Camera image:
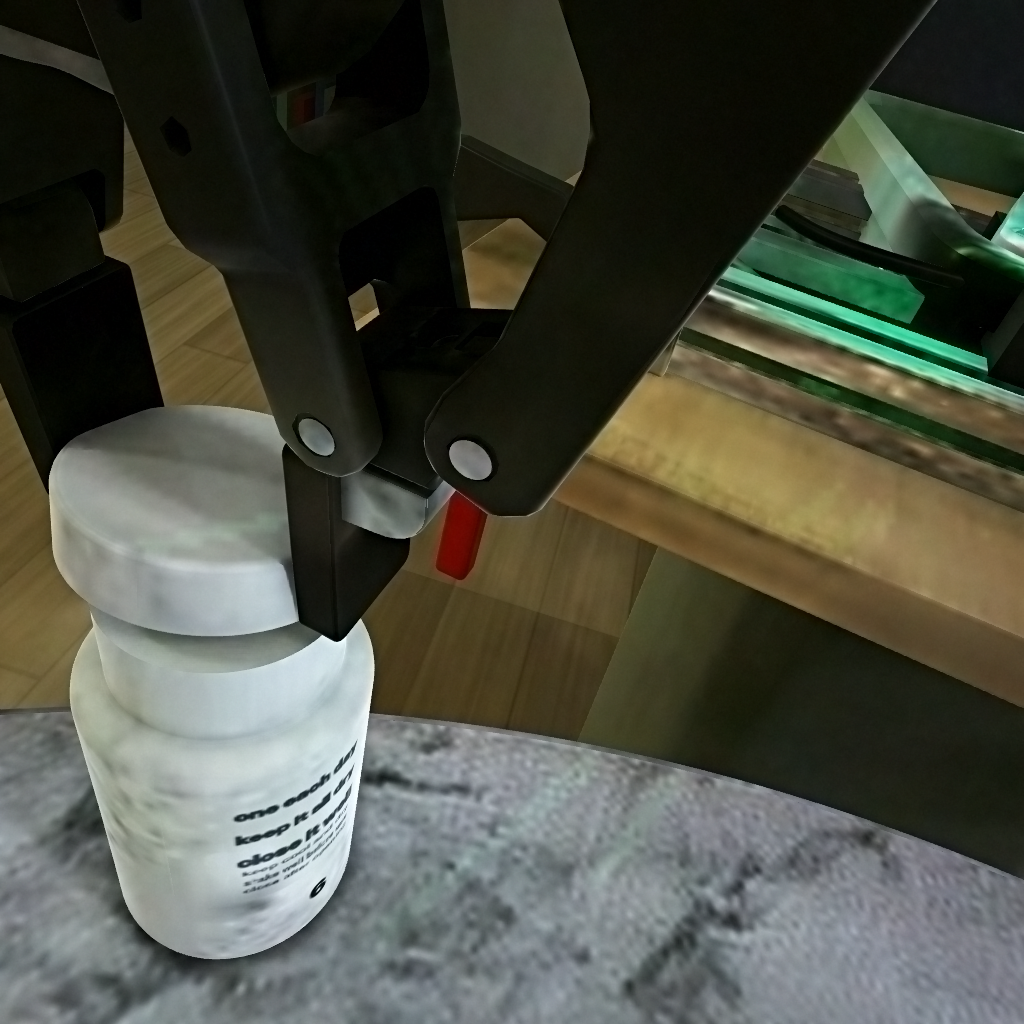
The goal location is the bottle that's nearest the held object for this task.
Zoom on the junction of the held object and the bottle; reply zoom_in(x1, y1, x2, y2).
zoom_in(0, 270, 570, 840)
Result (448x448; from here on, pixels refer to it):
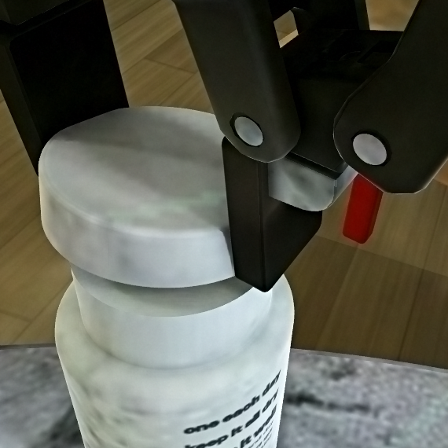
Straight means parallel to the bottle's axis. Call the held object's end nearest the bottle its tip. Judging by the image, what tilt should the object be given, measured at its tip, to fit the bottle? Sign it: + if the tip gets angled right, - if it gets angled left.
6°
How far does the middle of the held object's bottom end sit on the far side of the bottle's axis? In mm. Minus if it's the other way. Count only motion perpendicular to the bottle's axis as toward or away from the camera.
4
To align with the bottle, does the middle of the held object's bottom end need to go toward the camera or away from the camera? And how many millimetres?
Toward, 4 mm
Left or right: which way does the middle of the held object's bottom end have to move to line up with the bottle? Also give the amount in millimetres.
Right, 1 mm
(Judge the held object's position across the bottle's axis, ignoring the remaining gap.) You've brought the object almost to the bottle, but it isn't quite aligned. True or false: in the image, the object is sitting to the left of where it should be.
True
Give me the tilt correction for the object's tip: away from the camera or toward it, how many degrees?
Away from the camera, 5°
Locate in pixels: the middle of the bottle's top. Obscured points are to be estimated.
(177, 238)
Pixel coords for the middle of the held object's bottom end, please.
(171, 211)
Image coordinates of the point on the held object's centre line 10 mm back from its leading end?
(174, 172)
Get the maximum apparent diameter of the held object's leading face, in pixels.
241 px
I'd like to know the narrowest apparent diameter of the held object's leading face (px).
137 px
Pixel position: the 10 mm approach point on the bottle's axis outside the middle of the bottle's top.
(175, 203)
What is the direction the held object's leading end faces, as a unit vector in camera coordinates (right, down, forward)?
[-0.26, 0.82, 0.52]
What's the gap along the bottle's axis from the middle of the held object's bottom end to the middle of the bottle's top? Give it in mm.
4 mm
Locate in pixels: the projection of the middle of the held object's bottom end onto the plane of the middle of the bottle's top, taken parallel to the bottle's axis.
(172, 225)
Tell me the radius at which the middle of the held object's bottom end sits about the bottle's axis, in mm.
4 mm
